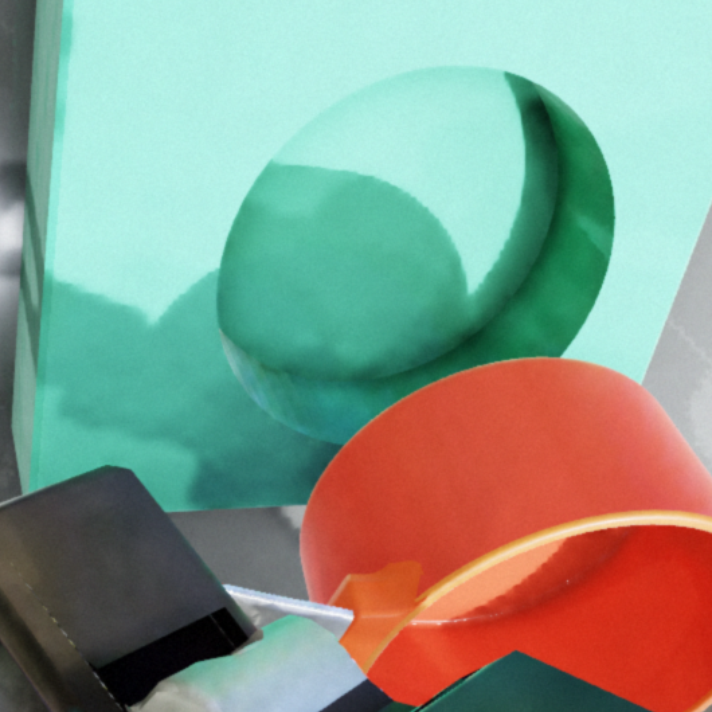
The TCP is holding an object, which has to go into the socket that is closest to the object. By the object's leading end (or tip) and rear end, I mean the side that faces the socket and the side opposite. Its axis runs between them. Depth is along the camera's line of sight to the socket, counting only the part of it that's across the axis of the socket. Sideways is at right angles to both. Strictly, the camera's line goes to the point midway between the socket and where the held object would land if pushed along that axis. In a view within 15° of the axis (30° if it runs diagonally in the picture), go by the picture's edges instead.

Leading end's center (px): (486, 496)
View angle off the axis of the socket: 37°
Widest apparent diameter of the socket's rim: 431 px
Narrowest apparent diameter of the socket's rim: 345 px

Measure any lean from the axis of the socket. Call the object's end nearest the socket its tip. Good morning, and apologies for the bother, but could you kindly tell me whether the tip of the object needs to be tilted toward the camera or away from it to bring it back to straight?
Away

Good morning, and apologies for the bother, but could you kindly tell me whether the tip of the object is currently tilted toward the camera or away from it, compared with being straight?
Toward

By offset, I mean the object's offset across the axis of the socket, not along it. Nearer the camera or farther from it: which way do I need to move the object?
Nearer the camera.

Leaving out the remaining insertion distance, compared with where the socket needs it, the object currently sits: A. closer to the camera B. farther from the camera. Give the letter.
B
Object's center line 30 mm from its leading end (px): (556, 658)
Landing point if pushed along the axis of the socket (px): (438, 421)
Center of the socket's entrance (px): (424, 274)
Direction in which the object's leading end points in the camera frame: [-0.23, -0.67, 0.71]
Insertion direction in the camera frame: [-0.30, -0.55, 0.78]
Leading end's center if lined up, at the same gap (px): (477, 343)
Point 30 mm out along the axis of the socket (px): (507, 384)
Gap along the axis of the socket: 19.9 mm
